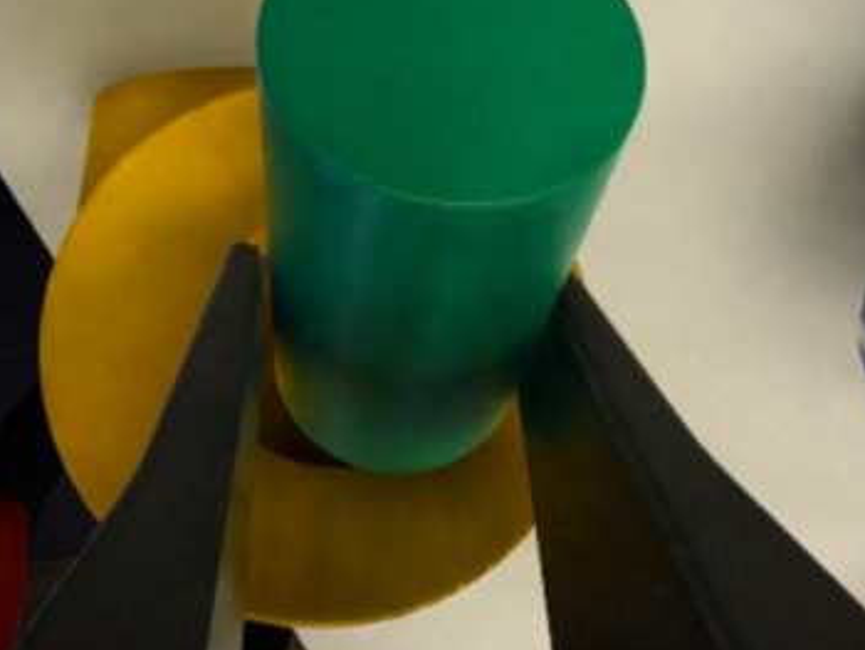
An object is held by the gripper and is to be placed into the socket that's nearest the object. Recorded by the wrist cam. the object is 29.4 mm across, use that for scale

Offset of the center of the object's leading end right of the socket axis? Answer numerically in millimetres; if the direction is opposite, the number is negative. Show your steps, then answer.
Leading end at [398, 355], socket at [336, 334]
Gap along the axis ≈ 4.8 mm
Pushed straight in, it lands at [390, 362]
Its miss has a component of 54.9 px right
Scale that way ≈ 8.01 px/mm
Offset = 54.9 / 8.01 = 6.9 mm
So: 6.9
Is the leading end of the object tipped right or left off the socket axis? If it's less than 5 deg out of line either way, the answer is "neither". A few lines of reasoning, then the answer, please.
Leading end at [398, 355]
50 mm back along its center line: [442, 113]
If it were straight, that would be at [524, 244]
The difference has a component of 76.5 px left
At about 12.01 px/mm, that's 76.5 / 12.01 = 6.4 mm
Its tail end leans asin(6.4 / 50) = 7° that way, so its leading end points right
So: Right
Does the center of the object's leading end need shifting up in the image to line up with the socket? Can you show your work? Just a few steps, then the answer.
Leading end at [398, 355], socket at [336, 334]
Gap along the axis ≈ 4.8 mm
Pushed straight in, it lands at [390, 362]
Its miss has a component of 24.8 px down in the image
Scale that way ≈ 7.98 px/mm
Offset = 24.8 / 7.98 = 3.1 mm
So: Yes
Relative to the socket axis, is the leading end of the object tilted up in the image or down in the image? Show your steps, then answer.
Leading end at [398, 355]
50 mm back along its center line: [442, 113]
If it were straight, that would be at [524, 244]
The difference has a component of 130.6 px up in the image
At about 11.71 px/mm, that's 130.6 / 11.71 = 11.2 mm
Its tail end leans asin(11.2 / 50) = 13° that way, so its leading end points down in the image
So: Down
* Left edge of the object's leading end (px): [274, 355]
